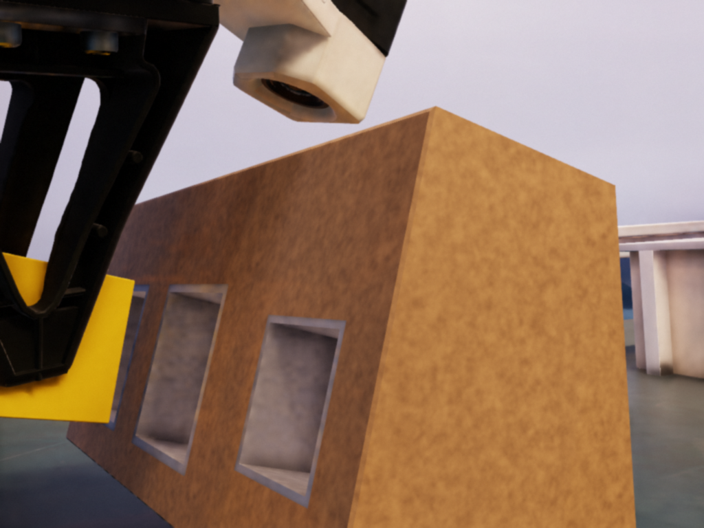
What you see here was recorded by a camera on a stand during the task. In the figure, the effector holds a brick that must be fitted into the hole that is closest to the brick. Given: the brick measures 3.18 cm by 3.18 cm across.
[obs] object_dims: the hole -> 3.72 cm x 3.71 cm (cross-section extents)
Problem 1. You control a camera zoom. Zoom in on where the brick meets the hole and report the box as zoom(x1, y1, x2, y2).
zoom(0, 148, 380, 528)
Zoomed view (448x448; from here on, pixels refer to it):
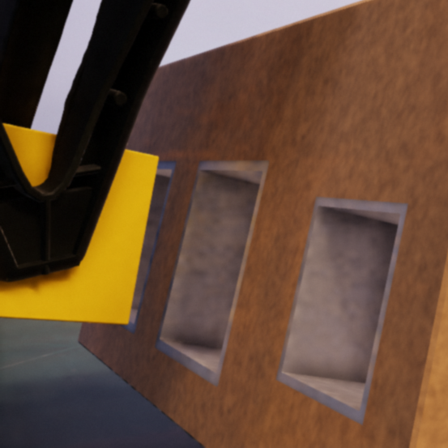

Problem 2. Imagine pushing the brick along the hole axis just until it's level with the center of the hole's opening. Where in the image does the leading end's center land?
x=192, y=250

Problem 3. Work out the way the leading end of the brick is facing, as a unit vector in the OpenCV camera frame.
[0.66, 0.20, 0.72]

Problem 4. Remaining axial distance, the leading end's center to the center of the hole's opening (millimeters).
19 mm

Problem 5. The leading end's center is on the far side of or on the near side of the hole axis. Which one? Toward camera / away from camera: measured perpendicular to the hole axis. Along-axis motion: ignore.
far side

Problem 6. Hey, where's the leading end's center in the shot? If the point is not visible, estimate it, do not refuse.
x=101, y=233

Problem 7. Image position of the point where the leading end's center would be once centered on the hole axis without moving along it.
x=111, y=242

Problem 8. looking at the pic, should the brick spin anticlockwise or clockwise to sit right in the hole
clockwise

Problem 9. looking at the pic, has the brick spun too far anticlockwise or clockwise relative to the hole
anticlockwise

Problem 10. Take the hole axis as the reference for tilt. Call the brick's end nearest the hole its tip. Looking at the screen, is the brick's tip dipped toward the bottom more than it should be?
No

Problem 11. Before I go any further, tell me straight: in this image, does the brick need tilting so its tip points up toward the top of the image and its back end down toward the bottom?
No

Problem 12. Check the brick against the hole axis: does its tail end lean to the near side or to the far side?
near side

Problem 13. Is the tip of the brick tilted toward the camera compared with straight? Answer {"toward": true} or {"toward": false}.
{"toward": false}

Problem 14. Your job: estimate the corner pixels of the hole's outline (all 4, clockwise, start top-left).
x=200, y=169, x=263, y=171, x=216, y=373, x=159, y=339

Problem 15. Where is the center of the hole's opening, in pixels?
x=207, y=261
